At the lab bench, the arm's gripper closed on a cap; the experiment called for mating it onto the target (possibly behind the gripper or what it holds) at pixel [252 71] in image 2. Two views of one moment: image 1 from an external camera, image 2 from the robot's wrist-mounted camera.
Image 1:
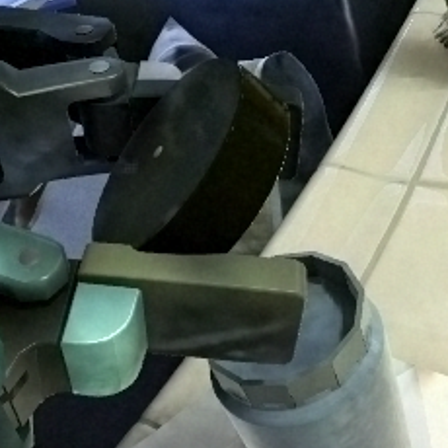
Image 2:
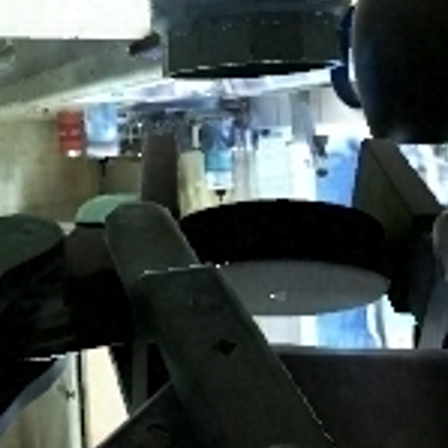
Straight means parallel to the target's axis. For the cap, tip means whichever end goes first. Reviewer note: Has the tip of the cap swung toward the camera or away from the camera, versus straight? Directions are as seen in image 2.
The tip has swung 26° away from the camera.
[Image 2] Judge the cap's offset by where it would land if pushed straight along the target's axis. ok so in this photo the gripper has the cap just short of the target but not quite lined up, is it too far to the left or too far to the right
too far to the right
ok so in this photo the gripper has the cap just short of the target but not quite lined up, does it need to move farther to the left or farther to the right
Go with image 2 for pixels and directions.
farther to the left
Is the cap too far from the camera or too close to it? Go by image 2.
Too close to the camera, by 3 mm.
